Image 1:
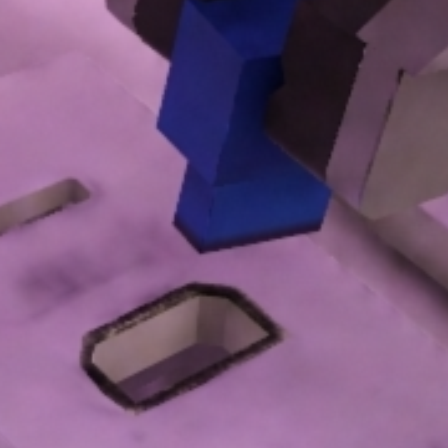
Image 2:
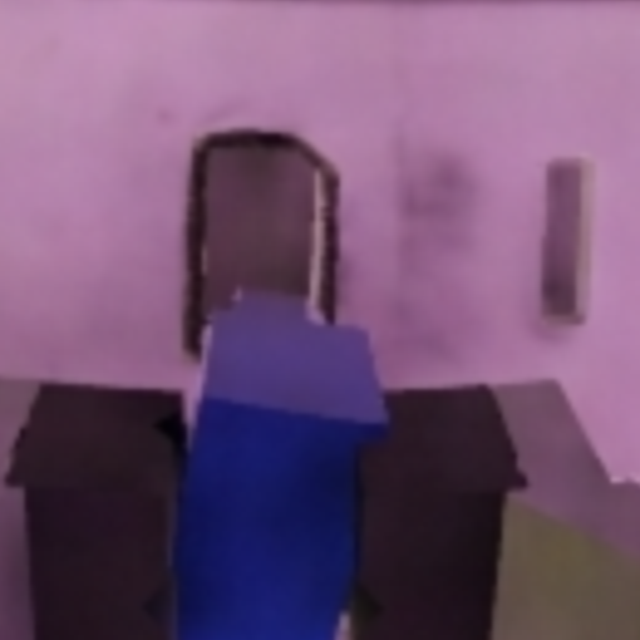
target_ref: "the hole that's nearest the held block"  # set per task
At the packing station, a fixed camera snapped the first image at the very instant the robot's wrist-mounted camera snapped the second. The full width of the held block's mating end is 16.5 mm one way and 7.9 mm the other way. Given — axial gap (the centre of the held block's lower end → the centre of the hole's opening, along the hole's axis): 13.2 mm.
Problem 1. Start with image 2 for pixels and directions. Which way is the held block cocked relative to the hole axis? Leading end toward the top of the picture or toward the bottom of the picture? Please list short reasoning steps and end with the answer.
Leading end at (266, 378)
20 mm back along its center line: (265, 496)
If it were straight, that would be at (274, 458)
The difference has a component of 39.1 px toward the bottom of the picture
At about 12.7 px/mm, that's 39.1 / 12.7 = 3.1 mm
Its rear end leans asin(3.1 / 20) = 9° that way, so its leading end points toward the top of the picture
=> Up
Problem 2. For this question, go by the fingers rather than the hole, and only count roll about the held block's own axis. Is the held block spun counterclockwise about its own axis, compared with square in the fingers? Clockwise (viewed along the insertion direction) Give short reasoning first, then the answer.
Across its leading end, its midline runs from (219, 371) to (313, 384)
Square in the fingers, that would run from (218, 377) to (314, 378)
So it's rolled about 9° clockwise
=> No
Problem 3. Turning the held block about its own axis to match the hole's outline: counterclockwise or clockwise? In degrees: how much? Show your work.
Across its leading end, its midline runs from (219, 371) to (313, 384)
Matched to the hole, that would run from (218, 376) to (314, 379)
So it's rolled about 7° clockwise
=> Counterclockwise, 7°
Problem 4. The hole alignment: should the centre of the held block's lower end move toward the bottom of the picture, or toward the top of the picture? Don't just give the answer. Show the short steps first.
Leading end at (266, 378), hole at (261, 252)
Gap along the axis ≈ 13.2 mm
Pushed straight in, it lands at (262, 339)
Its miss has a component of 86.8 px toward the bottom of the picture
Scale that way ≈ 9.98 px/mm
Offset = 86.8 / 9.98 = 8.7 mm
=> Up
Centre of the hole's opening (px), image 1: (177, 340)
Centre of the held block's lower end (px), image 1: (242, 222)
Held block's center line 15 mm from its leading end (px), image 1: (273, 108)
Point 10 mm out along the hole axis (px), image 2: (264, 274)
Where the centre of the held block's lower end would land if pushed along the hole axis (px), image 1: (233, 309)
